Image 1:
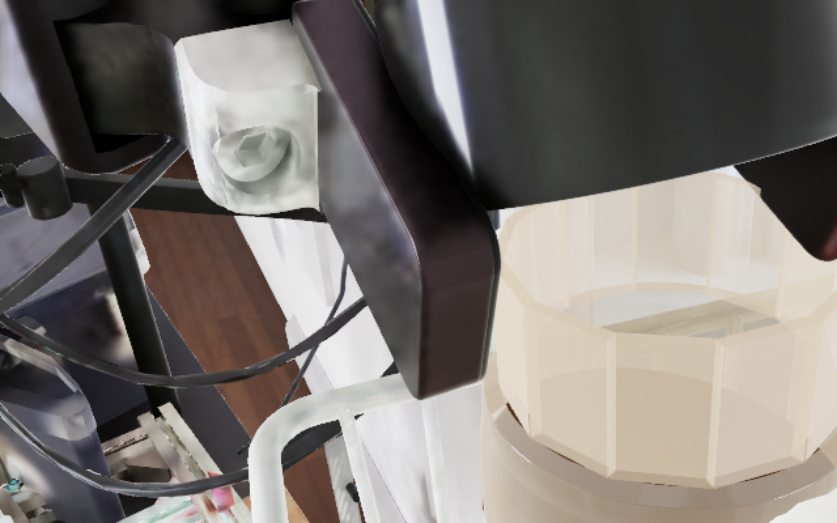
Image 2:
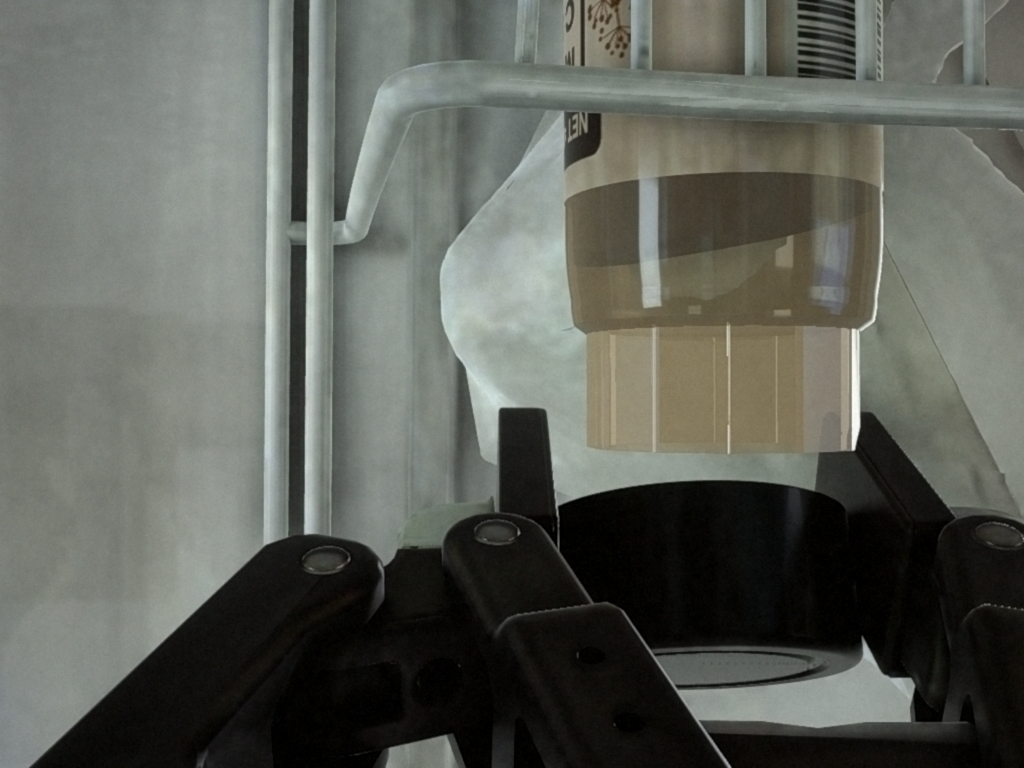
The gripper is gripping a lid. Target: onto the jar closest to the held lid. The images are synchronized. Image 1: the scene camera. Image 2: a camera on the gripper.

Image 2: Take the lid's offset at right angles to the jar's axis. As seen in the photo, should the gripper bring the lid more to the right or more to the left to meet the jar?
It should bring it more to the right.
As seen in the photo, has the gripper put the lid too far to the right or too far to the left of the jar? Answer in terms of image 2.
It has put it too far to the left.
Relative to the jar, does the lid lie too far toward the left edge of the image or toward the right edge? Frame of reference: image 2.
It lies too far toward the left edge.
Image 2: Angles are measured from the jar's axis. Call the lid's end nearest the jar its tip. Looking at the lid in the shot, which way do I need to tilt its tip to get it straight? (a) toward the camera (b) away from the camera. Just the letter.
a
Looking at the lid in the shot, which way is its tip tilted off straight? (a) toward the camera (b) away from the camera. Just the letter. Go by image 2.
b
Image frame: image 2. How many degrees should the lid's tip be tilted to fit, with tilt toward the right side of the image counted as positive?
4°
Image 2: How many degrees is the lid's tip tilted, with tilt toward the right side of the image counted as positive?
-4°
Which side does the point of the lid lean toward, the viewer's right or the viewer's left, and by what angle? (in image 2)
The viewer's left, 4°
